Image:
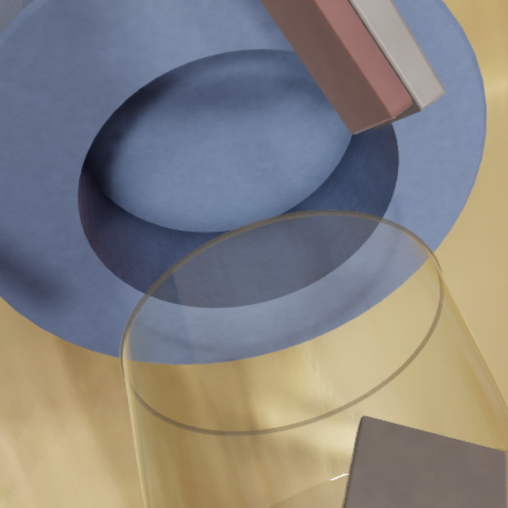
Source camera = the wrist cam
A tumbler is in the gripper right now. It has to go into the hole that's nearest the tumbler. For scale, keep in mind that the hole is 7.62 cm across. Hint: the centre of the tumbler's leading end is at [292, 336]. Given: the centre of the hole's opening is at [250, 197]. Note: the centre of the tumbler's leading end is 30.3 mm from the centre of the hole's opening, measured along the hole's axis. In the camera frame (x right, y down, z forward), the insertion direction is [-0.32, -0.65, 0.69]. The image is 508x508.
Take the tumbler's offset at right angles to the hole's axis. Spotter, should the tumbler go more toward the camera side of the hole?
Yes
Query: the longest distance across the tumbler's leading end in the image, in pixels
335
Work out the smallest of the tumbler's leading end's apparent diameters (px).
206
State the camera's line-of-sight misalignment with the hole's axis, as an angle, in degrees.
40.3
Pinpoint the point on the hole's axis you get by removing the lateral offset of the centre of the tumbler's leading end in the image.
[281, 286]
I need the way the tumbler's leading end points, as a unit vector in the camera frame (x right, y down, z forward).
[-0.31, -0.65, 0.69]
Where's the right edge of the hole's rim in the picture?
[398, 148]
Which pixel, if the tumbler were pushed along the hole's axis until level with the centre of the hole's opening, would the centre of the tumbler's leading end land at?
[262, 247]
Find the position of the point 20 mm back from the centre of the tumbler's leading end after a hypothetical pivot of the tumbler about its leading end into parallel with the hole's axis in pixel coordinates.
[317, 409]
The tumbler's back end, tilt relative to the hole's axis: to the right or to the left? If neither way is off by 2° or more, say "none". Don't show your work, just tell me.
none
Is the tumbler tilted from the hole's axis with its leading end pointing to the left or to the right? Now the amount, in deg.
0.6° right
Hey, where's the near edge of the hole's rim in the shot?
[202, 57]
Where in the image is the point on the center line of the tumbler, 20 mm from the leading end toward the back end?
[316, 409]
